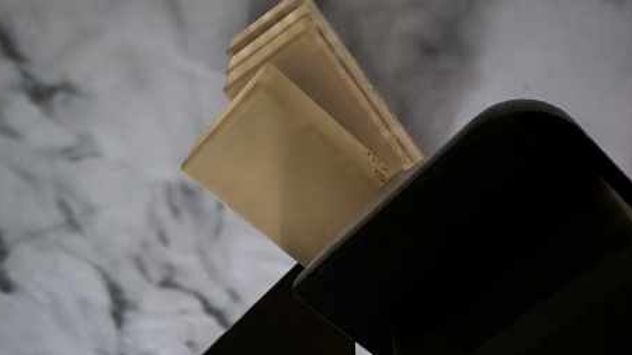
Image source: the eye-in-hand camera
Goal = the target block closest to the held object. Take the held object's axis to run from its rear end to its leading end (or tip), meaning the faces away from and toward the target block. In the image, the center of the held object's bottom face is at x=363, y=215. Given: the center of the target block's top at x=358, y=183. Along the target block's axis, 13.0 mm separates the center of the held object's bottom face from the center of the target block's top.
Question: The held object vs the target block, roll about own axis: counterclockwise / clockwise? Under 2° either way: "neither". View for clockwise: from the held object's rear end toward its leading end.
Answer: counterclockwise
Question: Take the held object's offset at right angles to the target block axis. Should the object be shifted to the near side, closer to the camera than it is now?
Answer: Yes
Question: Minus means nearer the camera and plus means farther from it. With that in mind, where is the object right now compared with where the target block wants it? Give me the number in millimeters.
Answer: +2 mm
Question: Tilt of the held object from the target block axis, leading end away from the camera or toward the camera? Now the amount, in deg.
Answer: 0°
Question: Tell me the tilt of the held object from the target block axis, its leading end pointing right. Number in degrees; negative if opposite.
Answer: 5
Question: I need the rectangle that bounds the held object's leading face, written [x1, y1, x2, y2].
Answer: [193, 59, 516, 339]
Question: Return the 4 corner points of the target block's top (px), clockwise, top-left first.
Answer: x=218, y=91, x=306, y=26, x=477, y=262, x=399, y=308
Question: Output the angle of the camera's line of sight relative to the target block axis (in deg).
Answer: 25°
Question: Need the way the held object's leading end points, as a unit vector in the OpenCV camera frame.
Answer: [0.02, -0.46, 0.89]
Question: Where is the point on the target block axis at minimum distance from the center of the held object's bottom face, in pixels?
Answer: x=362, y=208
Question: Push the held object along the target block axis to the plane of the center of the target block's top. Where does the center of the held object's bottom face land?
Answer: x=359, y=189
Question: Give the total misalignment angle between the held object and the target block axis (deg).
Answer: 5°
